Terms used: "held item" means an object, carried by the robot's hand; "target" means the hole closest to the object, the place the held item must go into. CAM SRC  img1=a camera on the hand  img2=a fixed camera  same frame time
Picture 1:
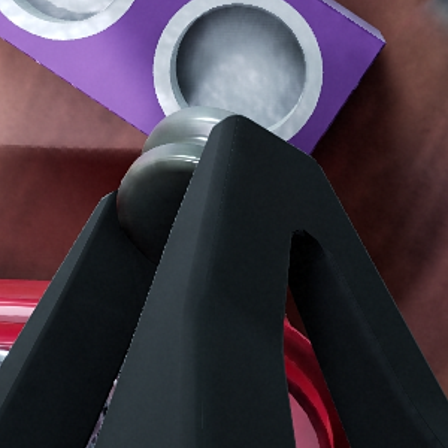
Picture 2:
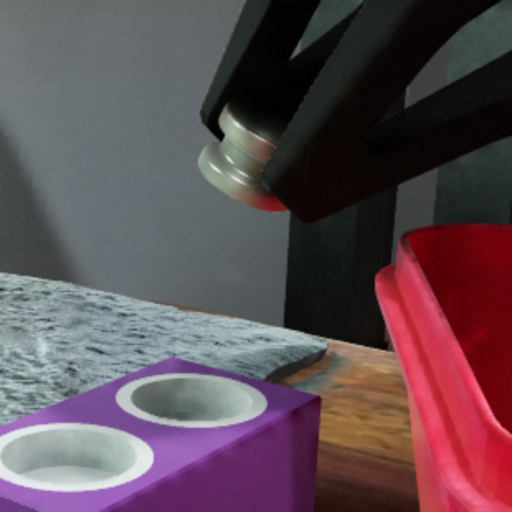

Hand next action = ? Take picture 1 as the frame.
Swing the object's rear end 10° right and 23° up in the image, pivoting on its leading end. Shift the object 7.2 mm up in the image. Then slide it straight in.
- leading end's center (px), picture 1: [214, 165]
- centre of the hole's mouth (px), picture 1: [237, 71]
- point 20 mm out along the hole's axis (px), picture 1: [224, 87]
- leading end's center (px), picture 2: [244, 184]
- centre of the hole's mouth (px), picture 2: [191, 398]
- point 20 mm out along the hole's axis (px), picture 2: [195, 286]
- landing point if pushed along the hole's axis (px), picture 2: [233, 399]
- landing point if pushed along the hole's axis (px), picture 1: [241, 119]

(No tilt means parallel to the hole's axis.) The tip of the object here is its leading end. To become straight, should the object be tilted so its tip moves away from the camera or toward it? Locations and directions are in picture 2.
It should be tilted so its tip moves toward the camera.

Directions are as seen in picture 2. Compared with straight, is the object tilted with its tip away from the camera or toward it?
It's tilted with its tip away from the camera.
